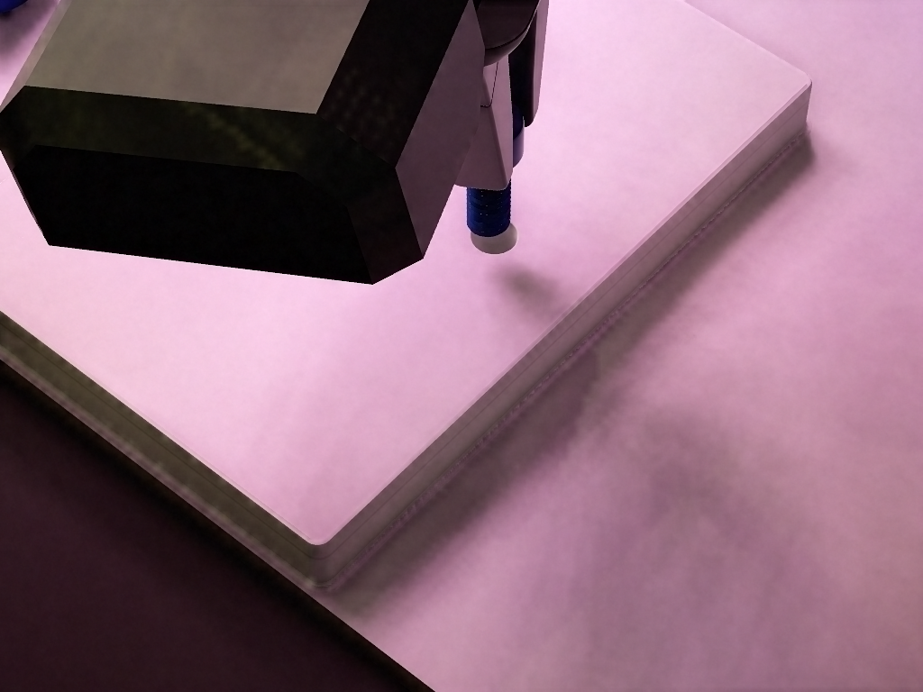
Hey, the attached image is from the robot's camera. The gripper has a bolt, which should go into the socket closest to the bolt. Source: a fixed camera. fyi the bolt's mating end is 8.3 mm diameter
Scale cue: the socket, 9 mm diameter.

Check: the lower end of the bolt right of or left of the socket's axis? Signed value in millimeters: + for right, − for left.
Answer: -1.2
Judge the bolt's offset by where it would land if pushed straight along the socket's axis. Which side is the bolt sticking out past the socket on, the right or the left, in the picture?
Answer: left
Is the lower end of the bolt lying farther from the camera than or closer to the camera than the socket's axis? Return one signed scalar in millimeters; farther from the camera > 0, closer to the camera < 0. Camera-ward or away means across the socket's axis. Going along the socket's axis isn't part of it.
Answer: -3.7
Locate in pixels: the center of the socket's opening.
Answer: [494, 235]
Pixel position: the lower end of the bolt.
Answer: [488, 221]
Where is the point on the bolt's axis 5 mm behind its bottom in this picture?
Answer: [488, 204]
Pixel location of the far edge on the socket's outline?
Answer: [494, 217]
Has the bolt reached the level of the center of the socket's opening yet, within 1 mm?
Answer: no
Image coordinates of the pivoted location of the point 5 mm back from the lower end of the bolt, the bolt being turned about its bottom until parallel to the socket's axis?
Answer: [488, 204]
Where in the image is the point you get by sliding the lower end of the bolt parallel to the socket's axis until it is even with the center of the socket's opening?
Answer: [488, 250]
